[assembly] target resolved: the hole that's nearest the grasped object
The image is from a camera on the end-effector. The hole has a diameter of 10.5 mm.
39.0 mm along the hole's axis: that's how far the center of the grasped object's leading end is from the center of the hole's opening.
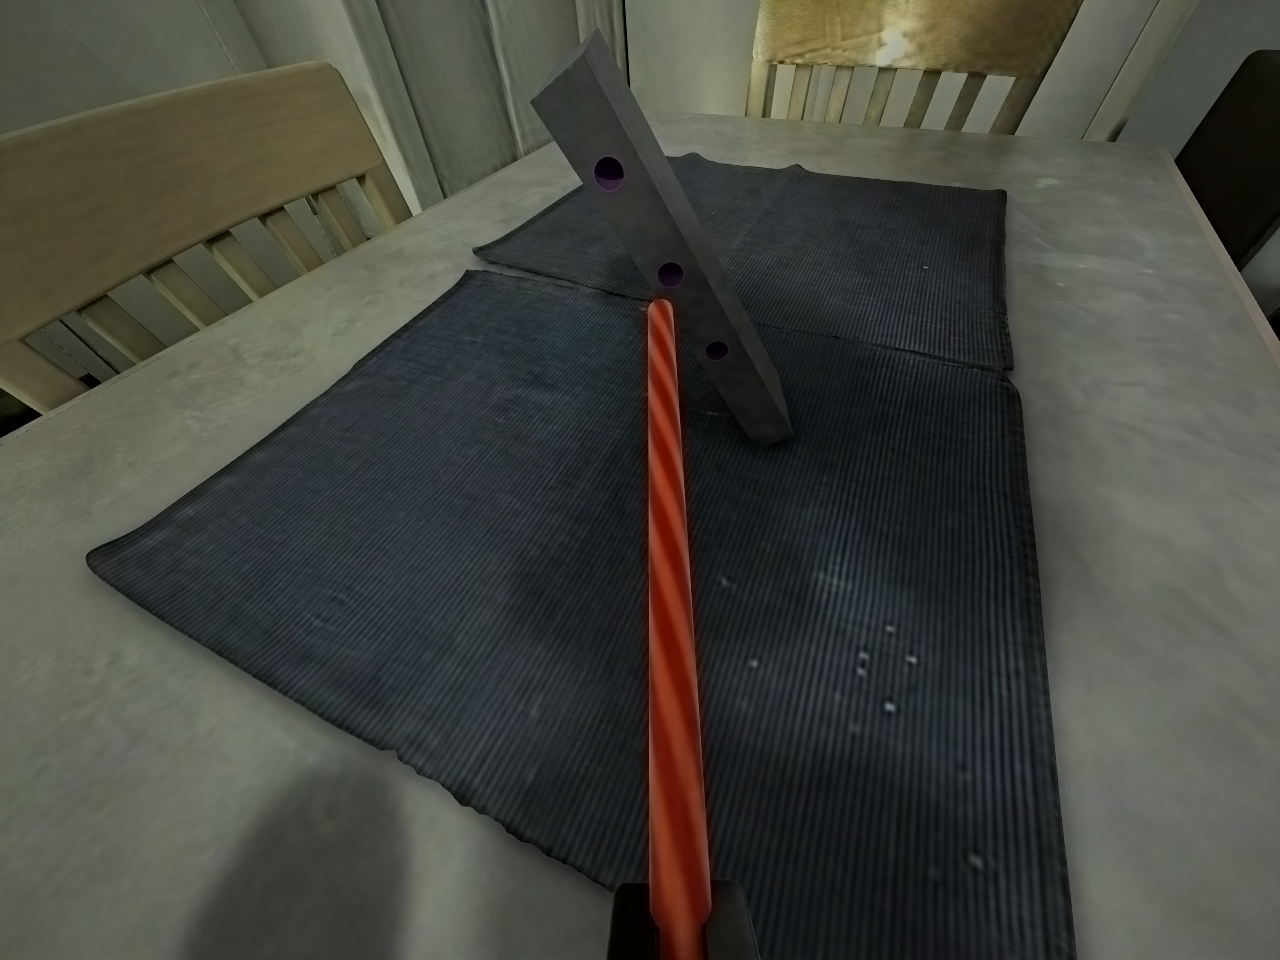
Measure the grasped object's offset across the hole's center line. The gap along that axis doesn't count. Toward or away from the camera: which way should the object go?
Away from the camera

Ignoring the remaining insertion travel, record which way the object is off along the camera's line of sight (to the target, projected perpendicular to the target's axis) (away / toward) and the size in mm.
Toward, 7.0 mm

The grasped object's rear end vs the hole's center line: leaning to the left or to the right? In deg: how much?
1° right

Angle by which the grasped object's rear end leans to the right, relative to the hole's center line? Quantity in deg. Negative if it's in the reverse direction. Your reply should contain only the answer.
1

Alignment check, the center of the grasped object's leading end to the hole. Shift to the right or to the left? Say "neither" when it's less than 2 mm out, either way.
right

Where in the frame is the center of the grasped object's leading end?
(660, 309)

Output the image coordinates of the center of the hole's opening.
(670, 274)

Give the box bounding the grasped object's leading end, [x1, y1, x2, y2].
[648, 298, 672, 320]

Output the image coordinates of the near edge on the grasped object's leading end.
(660, 298)

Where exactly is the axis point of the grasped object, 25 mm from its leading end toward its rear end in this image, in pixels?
(661, 351)

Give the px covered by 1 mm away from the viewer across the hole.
2.3

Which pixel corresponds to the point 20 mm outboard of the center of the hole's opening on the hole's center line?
(671, 299)

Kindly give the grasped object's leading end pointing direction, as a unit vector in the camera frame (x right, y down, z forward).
[0.01, -0.76, 0.64]

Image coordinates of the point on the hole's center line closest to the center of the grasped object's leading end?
(671, 327)

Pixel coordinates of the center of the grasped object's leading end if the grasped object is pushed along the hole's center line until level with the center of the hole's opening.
(660, 258)

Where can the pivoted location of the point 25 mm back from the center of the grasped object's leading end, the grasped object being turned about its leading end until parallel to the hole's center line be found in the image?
(660, 351)
